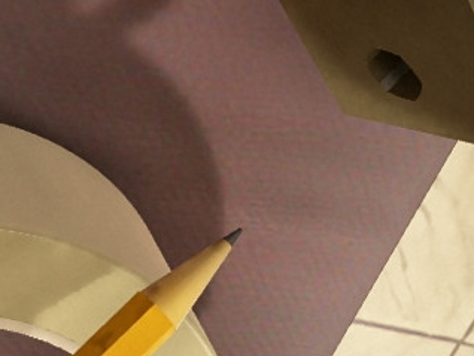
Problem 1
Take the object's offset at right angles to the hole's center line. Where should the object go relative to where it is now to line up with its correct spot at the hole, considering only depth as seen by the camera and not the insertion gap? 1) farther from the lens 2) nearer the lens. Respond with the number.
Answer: 1

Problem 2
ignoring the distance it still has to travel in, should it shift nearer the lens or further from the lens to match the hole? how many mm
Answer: further from the lens, 4.1 mm

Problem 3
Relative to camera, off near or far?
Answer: Near
